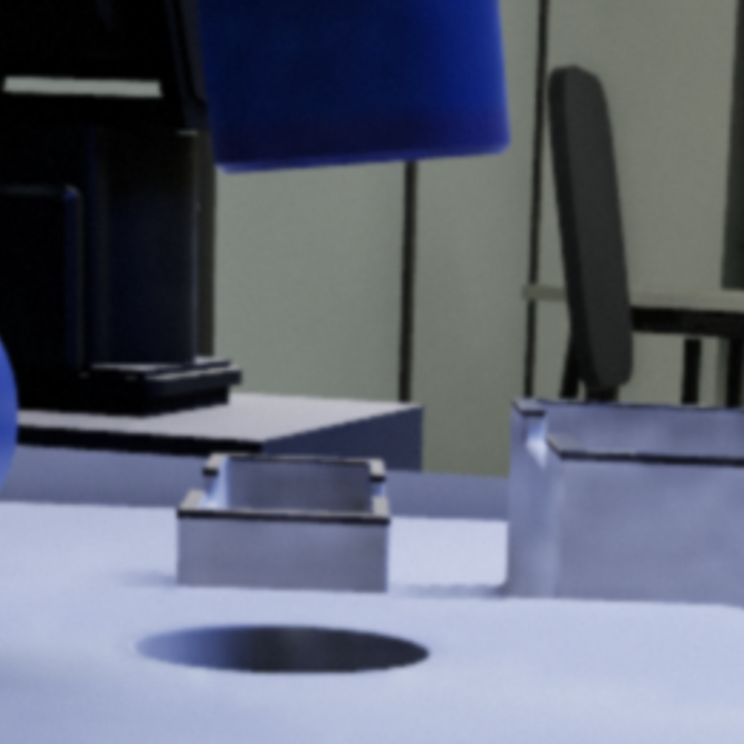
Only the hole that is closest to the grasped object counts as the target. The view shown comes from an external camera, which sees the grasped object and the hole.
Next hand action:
Tilt the grasped object's rear end 7° right, pivoting on its leading end. Shift the grasped object 4.0 mm left and 3.8 mm away from the camera. Then guide it straight in.
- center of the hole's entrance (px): (281, 647)
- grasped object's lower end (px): (364, 163)
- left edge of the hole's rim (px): (133, 642)
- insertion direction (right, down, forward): [-0.05, 0.97, 0.23]
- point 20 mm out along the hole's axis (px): (287, 294)

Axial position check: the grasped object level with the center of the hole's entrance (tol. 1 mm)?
no
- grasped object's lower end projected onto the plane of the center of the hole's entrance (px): (352, 660)
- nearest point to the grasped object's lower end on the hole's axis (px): (290, 161)
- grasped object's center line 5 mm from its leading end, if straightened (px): (366, 67)
